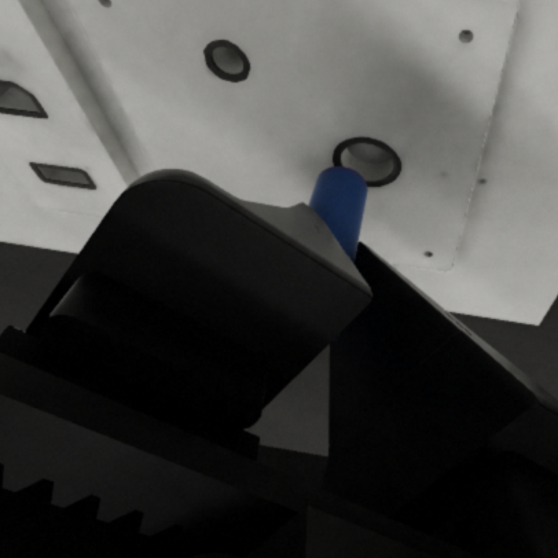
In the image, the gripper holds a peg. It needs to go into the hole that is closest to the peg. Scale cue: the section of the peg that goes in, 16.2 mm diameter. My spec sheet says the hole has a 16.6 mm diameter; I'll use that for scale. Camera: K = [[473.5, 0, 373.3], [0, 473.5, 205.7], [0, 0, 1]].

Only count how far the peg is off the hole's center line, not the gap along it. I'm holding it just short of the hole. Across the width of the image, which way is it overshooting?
To the left.
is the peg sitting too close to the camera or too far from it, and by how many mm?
too far from the camera, 4.0 mm
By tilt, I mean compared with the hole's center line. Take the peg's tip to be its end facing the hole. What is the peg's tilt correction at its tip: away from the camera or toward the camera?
The tip needs 10° toward the camera.
